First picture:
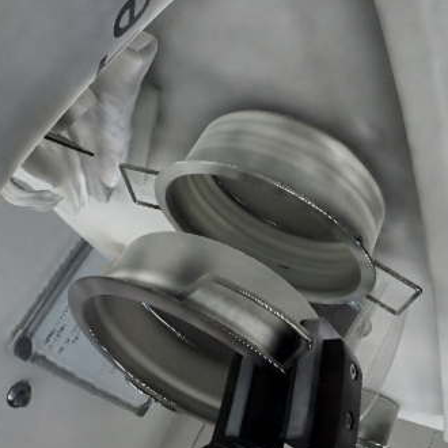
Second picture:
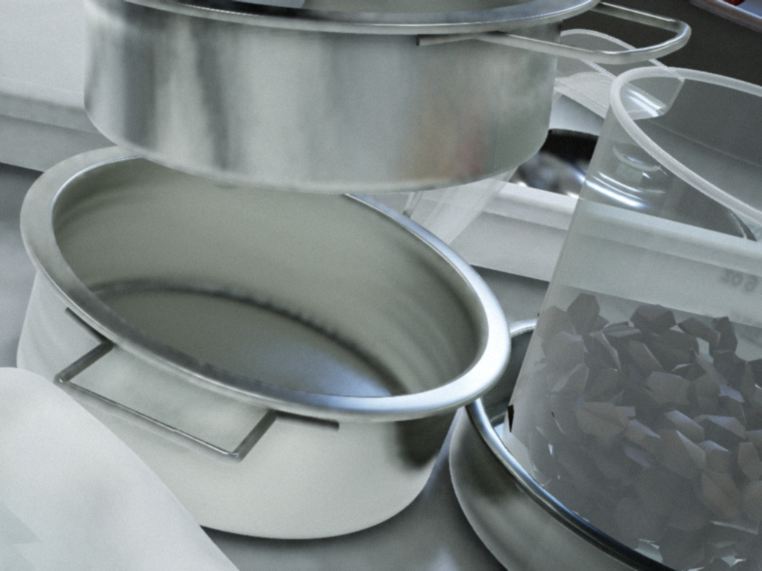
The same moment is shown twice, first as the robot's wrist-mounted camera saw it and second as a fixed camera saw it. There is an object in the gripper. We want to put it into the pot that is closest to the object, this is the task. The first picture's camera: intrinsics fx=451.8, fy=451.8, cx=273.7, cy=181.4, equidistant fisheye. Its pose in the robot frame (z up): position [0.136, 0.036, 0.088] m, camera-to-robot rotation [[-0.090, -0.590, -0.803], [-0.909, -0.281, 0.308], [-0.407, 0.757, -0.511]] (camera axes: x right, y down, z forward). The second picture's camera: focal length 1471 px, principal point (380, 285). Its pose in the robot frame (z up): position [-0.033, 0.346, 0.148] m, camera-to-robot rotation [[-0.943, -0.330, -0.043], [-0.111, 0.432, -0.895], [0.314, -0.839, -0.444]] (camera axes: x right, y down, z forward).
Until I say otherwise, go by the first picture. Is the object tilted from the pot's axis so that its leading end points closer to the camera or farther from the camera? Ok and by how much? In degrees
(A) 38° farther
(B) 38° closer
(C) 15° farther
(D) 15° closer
C
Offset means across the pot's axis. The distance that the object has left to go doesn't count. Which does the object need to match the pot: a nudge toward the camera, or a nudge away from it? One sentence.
It needs a nudge away from the camera.
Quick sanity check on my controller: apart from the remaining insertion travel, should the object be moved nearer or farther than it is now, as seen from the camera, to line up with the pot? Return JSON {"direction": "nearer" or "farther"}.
{"direction": "farther"}
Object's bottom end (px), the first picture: (221, 311)
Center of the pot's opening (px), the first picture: (258, 245)
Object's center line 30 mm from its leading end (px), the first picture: (184, 375)
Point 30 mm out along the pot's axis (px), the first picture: (224, 309)
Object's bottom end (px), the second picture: (317, 118)
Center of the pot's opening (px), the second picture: (275, 262)
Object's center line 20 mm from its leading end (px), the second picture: (324, 12)
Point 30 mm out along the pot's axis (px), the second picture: (321, 125)
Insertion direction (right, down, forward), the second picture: [-0.31, 0.84, 0.44]
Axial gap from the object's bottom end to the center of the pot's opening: 31.3 mm
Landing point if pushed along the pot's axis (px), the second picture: (270, 261)
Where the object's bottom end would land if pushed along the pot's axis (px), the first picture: (256, 243)
